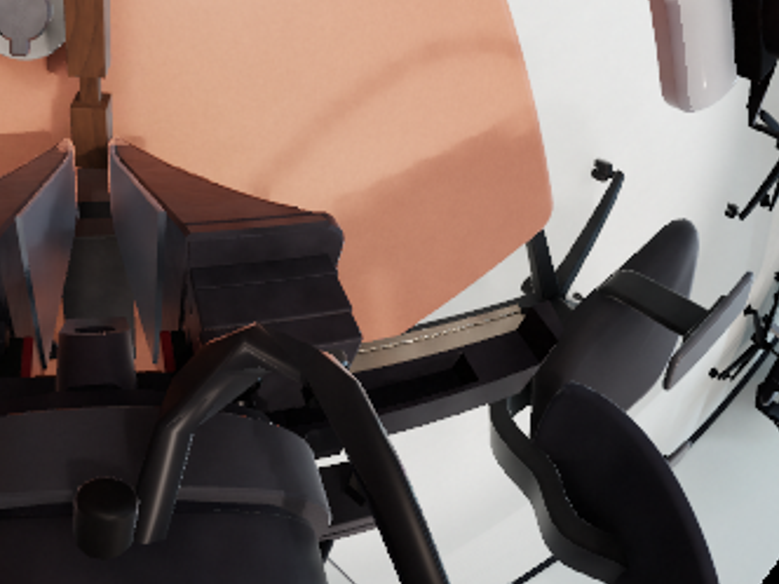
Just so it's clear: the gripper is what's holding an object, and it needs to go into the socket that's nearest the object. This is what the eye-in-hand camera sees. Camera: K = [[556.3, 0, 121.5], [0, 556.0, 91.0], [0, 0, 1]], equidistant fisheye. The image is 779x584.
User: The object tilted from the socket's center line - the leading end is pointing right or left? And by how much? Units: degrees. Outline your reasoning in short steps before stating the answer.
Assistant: Leading end at (93, 159)
30 mm back along its center line: (89, 65)
If it were straight, that would be at (88, 57)
The difference has a component of 0.9 px right
At about 3.72 px/mm, that's 0.9 / 3.72 = 0.2 mm
Its tail end leans asin(0.2 / 30) = 0° that way
Answer: 0 degrees

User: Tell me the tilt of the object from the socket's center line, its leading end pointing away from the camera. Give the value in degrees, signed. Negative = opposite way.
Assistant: +13
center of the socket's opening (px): (96, 209)
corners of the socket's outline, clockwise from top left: (78, 202), (114, 200), (115, 217), (77, 219)
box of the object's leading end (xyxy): [73, 148, 113, 170]
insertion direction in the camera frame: [0.03, 0.96, 0.27]
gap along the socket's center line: 14.8 mm
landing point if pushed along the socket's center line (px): (96, 204)
